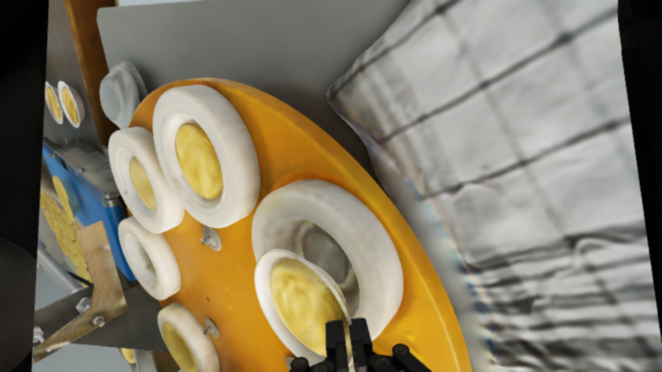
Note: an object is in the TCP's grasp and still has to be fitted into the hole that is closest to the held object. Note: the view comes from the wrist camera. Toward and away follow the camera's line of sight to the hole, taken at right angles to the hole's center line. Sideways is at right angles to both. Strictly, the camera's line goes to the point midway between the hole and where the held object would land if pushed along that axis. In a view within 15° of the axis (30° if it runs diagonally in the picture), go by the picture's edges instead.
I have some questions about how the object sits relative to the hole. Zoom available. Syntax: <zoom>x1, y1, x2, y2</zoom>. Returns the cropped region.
<zoom>200, 152, 420, 372</zoom>
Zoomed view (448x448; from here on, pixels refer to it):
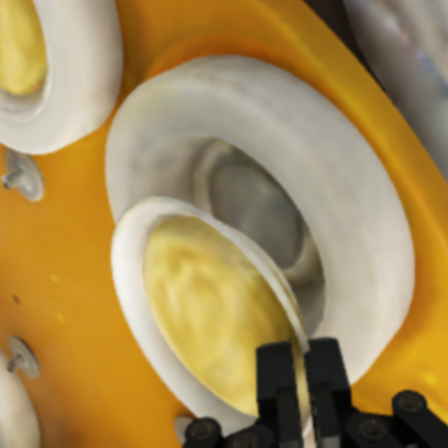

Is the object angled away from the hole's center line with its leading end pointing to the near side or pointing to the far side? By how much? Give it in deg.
Near side, 1°

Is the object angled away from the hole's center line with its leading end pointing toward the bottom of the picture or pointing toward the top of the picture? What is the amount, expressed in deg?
Down, 1°

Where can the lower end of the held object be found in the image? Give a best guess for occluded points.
[237, 296]

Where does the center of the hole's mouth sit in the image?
[223, 244]

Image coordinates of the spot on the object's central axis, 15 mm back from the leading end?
[200, 326]

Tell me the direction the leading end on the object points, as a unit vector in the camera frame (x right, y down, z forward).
[0.63, -0.31, 0.71]

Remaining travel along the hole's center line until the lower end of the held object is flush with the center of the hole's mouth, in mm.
5.0 mm

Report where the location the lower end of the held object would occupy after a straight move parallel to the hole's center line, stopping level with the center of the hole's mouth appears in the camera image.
[248, 286]

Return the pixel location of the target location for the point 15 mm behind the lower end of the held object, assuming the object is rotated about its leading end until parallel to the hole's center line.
[201, 327]

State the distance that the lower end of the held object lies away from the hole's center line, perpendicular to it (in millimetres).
13.9 mm
